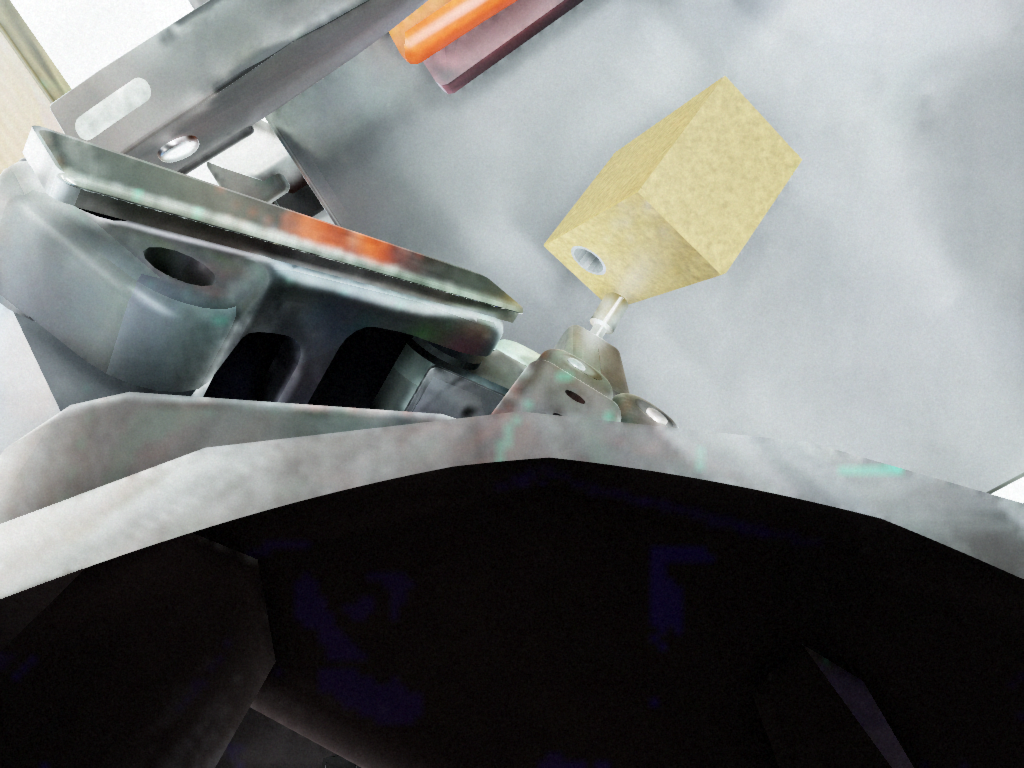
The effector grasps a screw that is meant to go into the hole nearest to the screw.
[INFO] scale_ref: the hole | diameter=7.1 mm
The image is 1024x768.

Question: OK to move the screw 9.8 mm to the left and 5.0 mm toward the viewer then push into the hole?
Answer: No. Swing the screw's back end 4 degrees to the left, pivoting on its leading end. Then make that move, and push it straight in.
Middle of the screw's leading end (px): [617, 299]
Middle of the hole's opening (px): [588, 260]
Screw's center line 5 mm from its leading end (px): [606, 318]
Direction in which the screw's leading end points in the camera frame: [0.52, -0.81, 0.27]
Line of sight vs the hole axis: 63 degrees

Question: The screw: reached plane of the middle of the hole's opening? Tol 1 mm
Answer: Yes
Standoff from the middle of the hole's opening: 0.8 mm
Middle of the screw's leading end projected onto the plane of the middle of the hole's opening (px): [619, 296]
